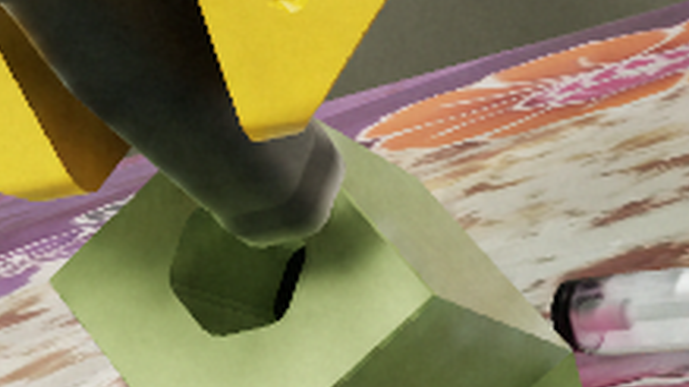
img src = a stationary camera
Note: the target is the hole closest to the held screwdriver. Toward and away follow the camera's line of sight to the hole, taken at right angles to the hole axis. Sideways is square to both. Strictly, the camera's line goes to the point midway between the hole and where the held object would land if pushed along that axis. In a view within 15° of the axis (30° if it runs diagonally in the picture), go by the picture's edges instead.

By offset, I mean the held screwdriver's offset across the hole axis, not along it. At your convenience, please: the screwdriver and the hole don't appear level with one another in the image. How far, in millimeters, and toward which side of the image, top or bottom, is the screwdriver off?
Toward the top, 6.5 mm

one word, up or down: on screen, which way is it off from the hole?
up

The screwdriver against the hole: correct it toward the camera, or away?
away

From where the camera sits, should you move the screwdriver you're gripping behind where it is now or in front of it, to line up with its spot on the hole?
Behind

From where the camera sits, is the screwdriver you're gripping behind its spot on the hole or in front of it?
In front

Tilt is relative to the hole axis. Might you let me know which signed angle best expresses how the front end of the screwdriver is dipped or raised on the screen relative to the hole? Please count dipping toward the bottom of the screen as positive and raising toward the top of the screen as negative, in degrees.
+8°
